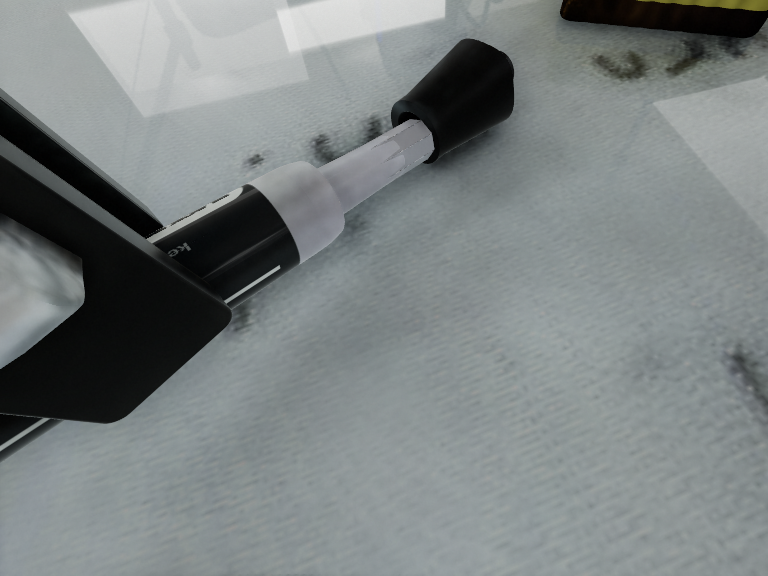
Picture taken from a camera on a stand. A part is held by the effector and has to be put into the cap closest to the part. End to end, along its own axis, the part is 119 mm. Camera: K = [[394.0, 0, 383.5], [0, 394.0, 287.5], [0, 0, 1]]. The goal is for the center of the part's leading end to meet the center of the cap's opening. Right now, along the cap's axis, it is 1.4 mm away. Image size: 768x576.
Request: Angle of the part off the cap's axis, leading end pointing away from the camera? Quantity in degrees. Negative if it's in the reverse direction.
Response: 7

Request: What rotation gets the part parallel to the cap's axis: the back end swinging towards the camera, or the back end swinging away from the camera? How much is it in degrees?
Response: 7° away

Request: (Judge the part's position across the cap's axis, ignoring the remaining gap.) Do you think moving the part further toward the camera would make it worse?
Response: Yes

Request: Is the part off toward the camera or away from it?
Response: toward
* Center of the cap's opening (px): (414,133)
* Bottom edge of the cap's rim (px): (426,153)
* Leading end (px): (418,139)
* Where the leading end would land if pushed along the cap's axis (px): (423,136)
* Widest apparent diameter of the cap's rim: 47 px
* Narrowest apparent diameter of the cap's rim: 25 px

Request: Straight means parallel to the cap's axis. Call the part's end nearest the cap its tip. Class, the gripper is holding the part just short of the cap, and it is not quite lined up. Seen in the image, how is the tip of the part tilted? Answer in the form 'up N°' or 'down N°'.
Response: down 5°
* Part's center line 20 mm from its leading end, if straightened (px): (350,191)

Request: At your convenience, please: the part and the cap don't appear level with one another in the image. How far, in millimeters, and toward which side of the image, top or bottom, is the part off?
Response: Toward the bottom, 1.6 mm

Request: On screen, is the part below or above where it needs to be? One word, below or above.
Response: below
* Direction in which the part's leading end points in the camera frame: [0.72, -0.56, 0.40]
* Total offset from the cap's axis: 3.0 mm
